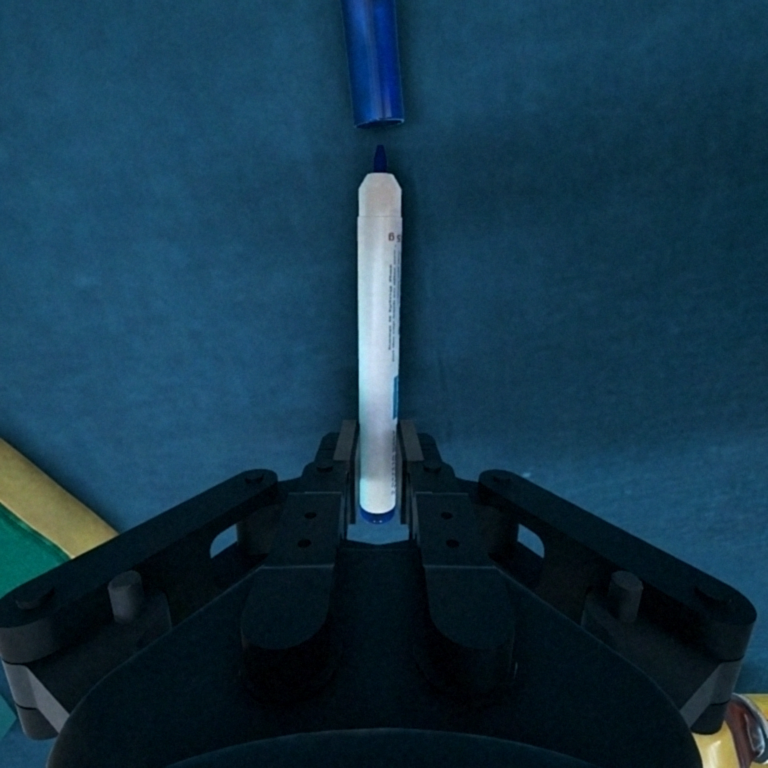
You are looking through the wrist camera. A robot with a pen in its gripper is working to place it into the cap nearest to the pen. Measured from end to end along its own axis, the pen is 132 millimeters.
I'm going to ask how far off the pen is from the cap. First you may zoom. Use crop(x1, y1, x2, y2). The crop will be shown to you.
crop(290, 80, 450, 240)
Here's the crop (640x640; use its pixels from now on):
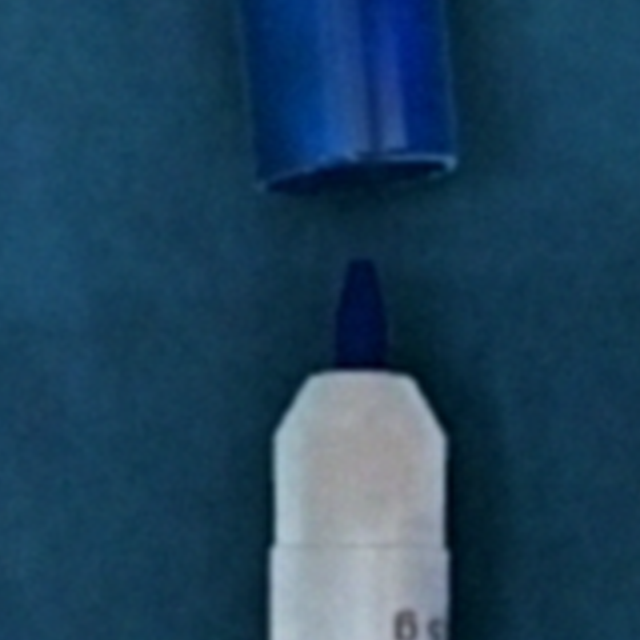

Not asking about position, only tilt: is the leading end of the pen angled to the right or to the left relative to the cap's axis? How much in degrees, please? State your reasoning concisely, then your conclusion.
Leading end at [361, 262]
20 mm back along its center line: [359, 548]
If it were straight, that would be at [388, 546]
The difference has a component of 29.1 px to the left
At about 12.52 px/mm, that's 29.1 / 12.52 = 2.3 mm
Its rear end leans asin(2.3 / 20) = 7° that way, so its leading end points to the right
Answer: right, 7°

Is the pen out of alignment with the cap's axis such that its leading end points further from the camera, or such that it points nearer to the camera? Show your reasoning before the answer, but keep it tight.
If it were straight, the pen would be seen about 85° from end-on
It's seen about 78° from end-on
Its rear end leans 85 - 78 = 7° nearer to the camera, so its leading end points further from the camera
Answer: further

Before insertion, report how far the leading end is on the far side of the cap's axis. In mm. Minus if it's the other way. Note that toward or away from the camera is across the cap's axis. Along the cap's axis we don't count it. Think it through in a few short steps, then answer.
Leading end at [361, 262], cap at [356, 177]
Gap along the axis ≈ 5.5 mm
Pushed straight in, it lands at [353, 177]
Its miss has a component of 0.3 px nearer to the camera
Scale that way ≈ 1.98 px/mm
Offset = 0.3 / 1.98 = 0.2 mm
Answer: -0.2
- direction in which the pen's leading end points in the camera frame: [0.01, -0.95, -0.32]
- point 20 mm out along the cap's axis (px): [384, 472]
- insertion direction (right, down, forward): [-0.11, -0.90, -0.42]
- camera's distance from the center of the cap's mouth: 14.4 cm
